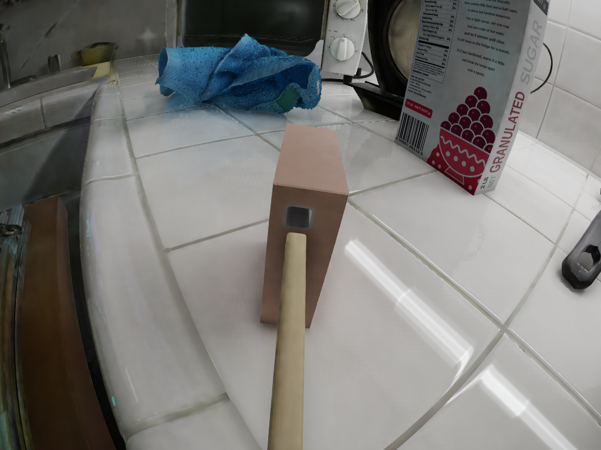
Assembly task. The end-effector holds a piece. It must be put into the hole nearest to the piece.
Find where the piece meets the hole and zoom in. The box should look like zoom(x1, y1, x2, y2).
zoom(190, 150, 410, 370)
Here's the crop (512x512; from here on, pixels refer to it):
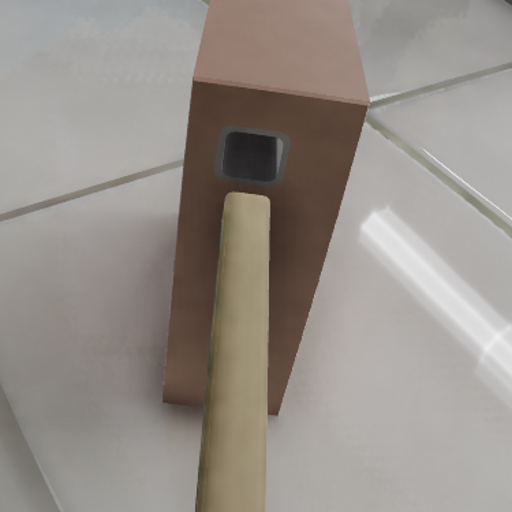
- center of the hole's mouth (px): (251, 157)
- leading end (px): (245, 209)
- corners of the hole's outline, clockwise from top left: (226, 130), (285, 138), (275, 182), (219, 175)
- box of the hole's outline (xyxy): [219, 130, 285, 182]
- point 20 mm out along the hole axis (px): (243, 302)
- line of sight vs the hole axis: 36°
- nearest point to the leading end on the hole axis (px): (247, 235)
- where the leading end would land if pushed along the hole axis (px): (250, 133)
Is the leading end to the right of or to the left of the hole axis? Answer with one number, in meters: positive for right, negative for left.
-0.0003
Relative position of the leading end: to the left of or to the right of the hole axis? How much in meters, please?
0.0003 m left
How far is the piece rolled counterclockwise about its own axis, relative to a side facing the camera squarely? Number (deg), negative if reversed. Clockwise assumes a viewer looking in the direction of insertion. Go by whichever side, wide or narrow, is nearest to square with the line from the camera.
-6
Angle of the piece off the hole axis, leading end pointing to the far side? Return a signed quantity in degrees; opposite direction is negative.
-1
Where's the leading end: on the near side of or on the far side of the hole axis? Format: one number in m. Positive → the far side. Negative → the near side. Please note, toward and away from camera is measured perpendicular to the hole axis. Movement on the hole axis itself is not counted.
-0.0029
